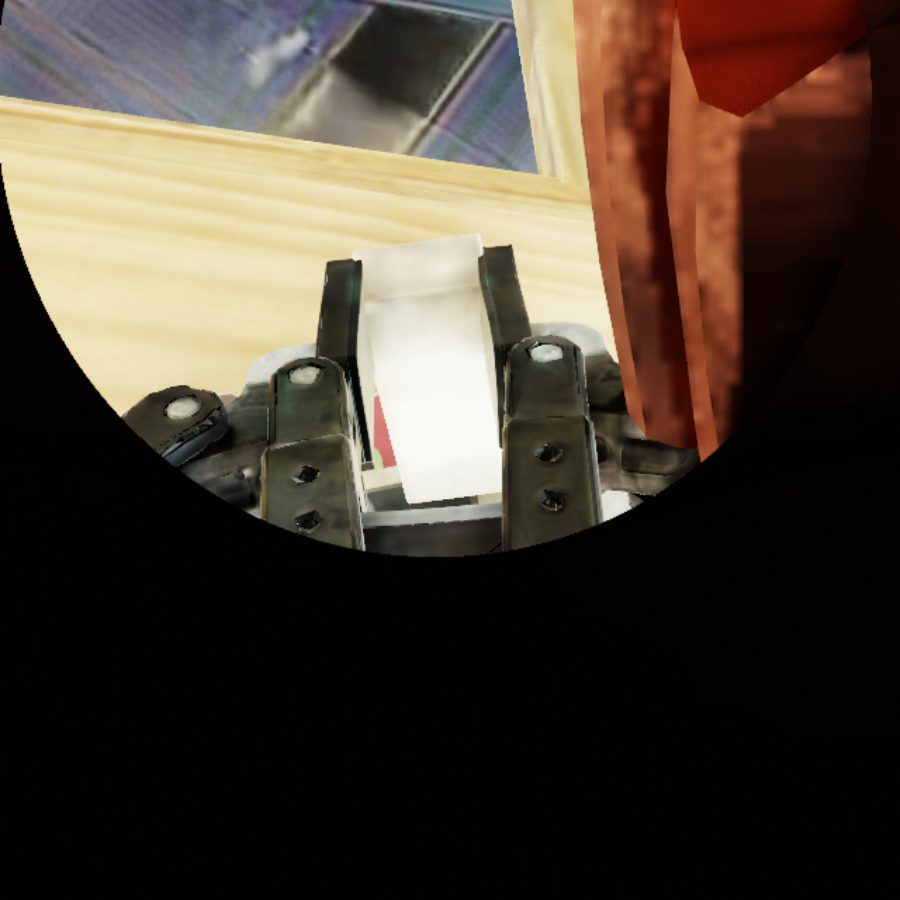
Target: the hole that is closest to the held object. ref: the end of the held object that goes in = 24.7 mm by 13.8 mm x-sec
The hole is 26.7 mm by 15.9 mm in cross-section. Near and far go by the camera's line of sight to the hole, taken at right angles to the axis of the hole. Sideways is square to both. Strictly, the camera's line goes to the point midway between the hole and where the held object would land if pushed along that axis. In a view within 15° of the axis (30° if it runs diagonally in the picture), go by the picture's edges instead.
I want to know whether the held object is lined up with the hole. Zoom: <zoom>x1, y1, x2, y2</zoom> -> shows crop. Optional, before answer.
<zoom>210, 280, 700, 770</zoom>
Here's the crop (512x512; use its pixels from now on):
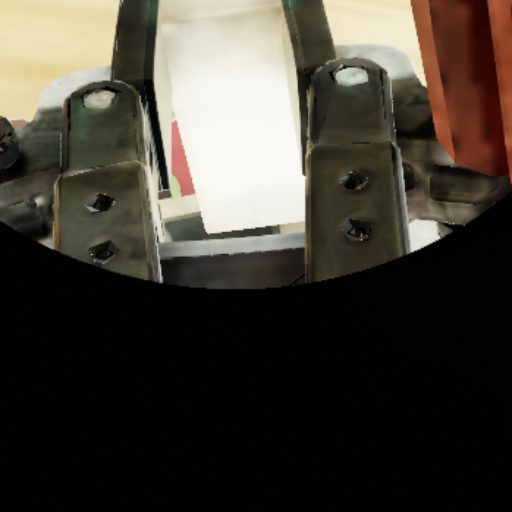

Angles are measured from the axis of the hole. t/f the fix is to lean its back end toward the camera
true

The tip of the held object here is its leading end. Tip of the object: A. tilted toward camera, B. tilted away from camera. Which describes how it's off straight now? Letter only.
A

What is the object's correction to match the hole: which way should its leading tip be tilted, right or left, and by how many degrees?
Right, 6 degrees

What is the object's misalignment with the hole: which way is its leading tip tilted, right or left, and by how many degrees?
Left, 6 degrees

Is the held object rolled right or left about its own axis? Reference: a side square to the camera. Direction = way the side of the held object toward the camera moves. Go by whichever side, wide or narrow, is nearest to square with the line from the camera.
left

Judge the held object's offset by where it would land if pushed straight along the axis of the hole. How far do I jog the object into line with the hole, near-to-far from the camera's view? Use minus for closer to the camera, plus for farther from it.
-1.9 mm

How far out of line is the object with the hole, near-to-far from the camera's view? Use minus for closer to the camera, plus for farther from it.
+1.9 mm

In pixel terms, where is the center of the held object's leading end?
(255, 203)

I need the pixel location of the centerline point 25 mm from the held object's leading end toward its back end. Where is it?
(245, 144)

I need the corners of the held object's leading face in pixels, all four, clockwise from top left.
(202, 186), (303, 172), (310, 221), (206, 235)

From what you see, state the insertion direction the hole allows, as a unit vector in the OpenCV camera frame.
[0.19, 0.47, 0.86]

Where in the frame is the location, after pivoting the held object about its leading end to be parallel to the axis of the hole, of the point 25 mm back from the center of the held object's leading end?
(234, 152)

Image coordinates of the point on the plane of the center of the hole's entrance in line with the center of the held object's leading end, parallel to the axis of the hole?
(259, 214)

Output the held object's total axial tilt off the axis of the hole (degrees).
7

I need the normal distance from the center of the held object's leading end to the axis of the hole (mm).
12.0
